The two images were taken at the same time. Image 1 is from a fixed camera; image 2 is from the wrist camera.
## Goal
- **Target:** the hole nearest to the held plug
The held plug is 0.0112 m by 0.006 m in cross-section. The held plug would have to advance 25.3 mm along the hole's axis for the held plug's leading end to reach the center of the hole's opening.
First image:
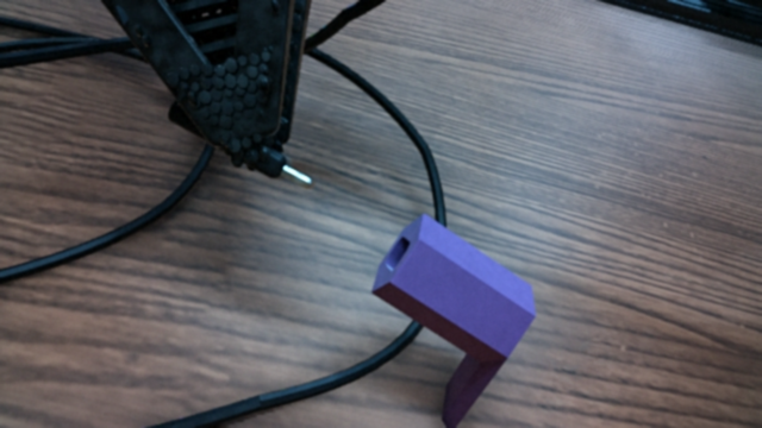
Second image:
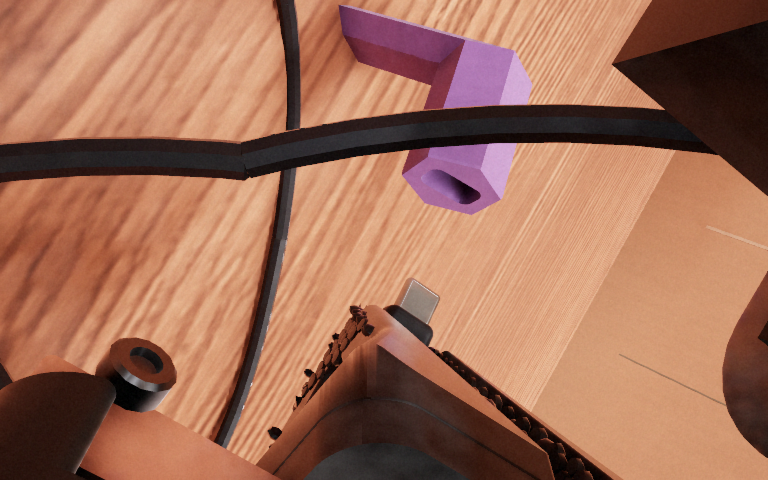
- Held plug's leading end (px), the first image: (312, 186)
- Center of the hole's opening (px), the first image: (397, 253)
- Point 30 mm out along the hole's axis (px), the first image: (289, 182)
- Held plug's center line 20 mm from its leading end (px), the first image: (236, 143)
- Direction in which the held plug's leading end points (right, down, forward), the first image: [0.87, 0.49, 0.04]
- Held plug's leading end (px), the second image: (424, 286)
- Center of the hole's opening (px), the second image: (450, 187)
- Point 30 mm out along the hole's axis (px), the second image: (413, 309)
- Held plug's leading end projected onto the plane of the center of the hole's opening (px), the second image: (455, 183)
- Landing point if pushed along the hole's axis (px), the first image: (402, 245)

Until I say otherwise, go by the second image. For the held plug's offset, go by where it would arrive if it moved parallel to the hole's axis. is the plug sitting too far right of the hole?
yes

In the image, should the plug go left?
Yes

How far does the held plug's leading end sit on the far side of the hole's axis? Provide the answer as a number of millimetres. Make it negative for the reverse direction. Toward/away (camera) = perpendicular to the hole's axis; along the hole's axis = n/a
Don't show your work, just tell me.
-2.1

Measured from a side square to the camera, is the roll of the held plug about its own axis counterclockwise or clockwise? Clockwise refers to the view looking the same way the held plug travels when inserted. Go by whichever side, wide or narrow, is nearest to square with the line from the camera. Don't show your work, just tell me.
Clockwise

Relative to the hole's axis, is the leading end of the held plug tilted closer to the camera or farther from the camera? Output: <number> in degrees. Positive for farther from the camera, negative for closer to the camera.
-1

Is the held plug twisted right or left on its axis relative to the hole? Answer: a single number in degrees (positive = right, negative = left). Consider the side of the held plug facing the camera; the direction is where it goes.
0

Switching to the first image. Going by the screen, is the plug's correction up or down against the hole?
The correction is down on the screen.
